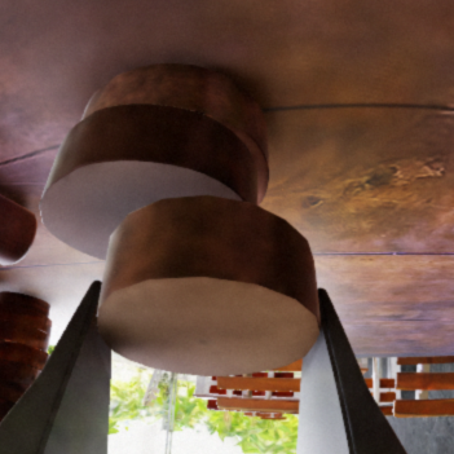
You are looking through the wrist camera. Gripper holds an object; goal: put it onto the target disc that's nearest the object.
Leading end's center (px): (208,272)
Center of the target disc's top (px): (150,232)
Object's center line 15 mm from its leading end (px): (206,327)
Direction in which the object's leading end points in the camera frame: [0.08, -0.87, 0.48]

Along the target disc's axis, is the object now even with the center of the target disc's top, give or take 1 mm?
No
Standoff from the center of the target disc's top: 14.1 mm
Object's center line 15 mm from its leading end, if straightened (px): (203,330)
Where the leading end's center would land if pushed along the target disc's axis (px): (212,223)

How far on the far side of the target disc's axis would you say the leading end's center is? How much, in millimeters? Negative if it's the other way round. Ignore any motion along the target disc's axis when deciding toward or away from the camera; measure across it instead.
-9.8

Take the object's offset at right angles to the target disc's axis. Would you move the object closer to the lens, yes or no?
No

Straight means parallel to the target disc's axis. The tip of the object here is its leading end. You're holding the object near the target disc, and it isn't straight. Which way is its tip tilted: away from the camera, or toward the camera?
away

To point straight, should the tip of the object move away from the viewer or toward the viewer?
toward
